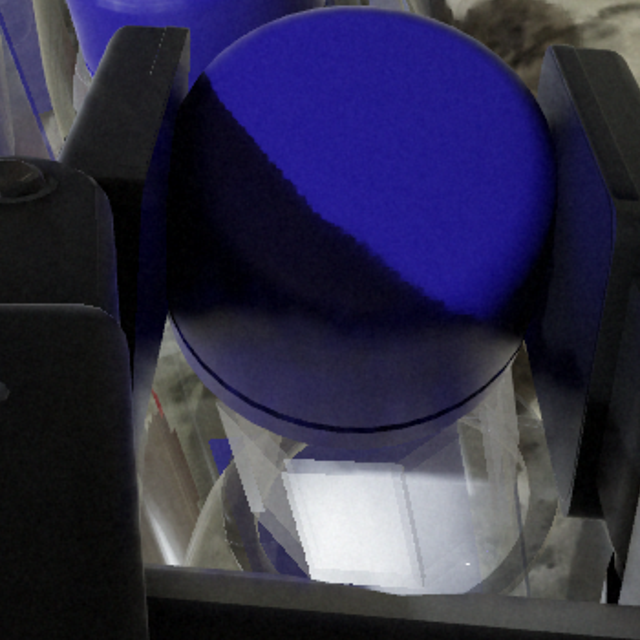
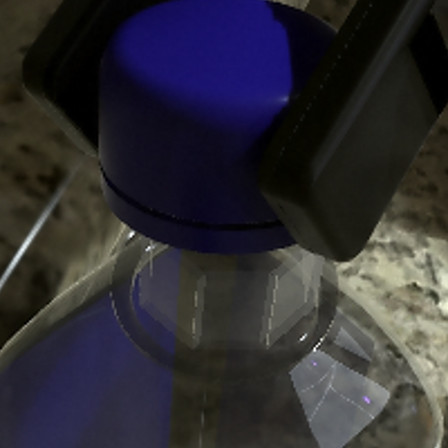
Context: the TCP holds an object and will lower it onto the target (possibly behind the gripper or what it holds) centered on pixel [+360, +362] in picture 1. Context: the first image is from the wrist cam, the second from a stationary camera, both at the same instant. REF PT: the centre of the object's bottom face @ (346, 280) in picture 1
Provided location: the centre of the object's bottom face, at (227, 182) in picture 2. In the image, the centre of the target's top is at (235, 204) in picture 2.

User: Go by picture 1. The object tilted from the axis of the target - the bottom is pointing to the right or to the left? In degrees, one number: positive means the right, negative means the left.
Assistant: -10

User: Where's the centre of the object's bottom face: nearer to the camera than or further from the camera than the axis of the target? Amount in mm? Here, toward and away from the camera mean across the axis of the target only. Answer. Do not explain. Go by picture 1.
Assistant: Further, 2.8 mm

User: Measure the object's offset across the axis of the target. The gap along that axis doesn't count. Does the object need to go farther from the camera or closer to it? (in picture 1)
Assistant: Closer to the camera, by 2.8 mm.

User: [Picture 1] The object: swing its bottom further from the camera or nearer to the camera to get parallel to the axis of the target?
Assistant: Nearer

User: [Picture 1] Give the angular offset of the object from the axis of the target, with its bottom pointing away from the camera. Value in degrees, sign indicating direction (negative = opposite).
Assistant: 16
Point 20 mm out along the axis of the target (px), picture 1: (324, 195)
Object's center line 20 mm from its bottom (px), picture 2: (232, 39)
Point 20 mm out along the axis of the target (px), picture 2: (246, 101)
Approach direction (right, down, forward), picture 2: [-0.18, 0.62, 0.77]
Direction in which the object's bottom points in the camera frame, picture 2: [-0.11, 0.83, 0.54]
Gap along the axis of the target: 7.3 mm
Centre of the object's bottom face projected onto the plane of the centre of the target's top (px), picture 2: (224, 218)
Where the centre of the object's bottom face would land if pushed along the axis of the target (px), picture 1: (358, 337)

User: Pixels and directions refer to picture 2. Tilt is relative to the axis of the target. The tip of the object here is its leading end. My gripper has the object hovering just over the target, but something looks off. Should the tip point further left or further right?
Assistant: Further left.

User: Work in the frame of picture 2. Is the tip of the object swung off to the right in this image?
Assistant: Yes.
